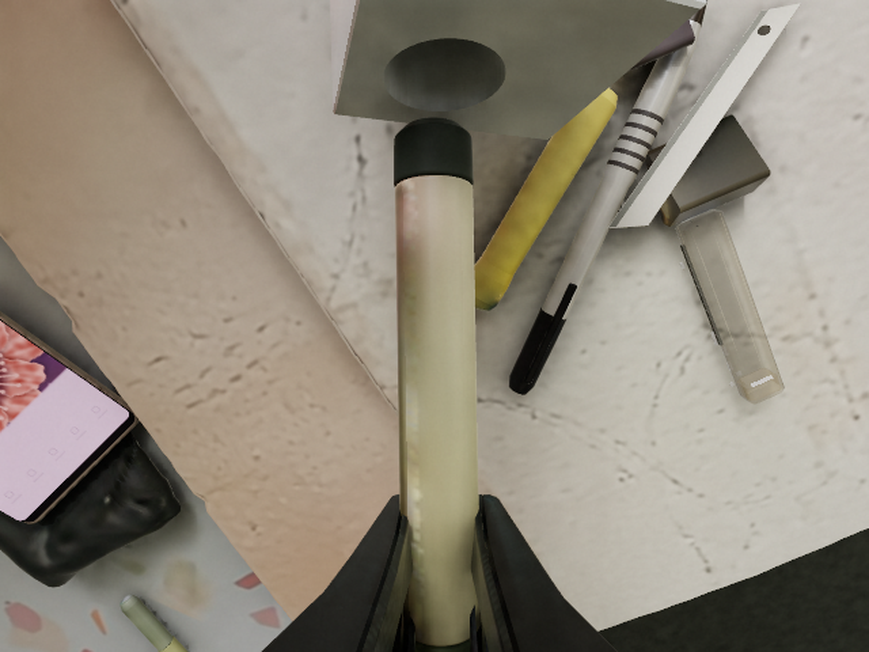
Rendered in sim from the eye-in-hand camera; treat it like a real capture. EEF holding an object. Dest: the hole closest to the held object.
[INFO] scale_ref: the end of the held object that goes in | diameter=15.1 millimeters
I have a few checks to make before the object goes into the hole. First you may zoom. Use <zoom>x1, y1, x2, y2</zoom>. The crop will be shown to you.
<zoom>150, 0, 690, 540</zoom>
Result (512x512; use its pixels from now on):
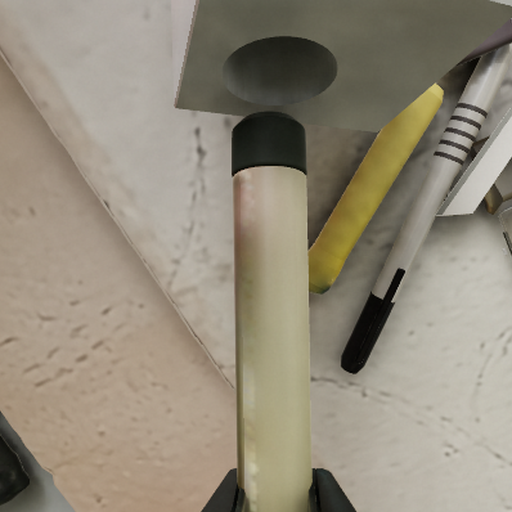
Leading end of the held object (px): [268, 122]
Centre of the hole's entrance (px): [279, 75]
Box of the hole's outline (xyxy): [221, 36, 337, 105]
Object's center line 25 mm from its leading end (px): [270, 246]
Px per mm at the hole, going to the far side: 3.2
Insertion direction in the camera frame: [-0.04, -1.00, 0.08]
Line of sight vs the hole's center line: 58 deg
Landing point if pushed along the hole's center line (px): [267, 103]
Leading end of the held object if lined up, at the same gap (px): [280, 97]
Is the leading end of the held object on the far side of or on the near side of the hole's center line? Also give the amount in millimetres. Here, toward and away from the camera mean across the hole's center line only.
9.3 mm to the far side
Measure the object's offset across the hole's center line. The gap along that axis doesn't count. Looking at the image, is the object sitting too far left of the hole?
Yes
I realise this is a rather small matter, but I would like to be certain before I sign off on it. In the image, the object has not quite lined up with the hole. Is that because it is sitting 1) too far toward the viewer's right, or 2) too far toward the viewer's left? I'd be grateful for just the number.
2
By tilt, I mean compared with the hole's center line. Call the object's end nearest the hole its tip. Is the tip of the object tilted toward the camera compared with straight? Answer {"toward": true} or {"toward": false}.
{"toward": true}
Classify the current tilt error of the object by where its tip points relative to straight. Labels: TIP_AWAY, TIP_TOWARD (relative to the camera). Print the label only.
TIP_TOWARD
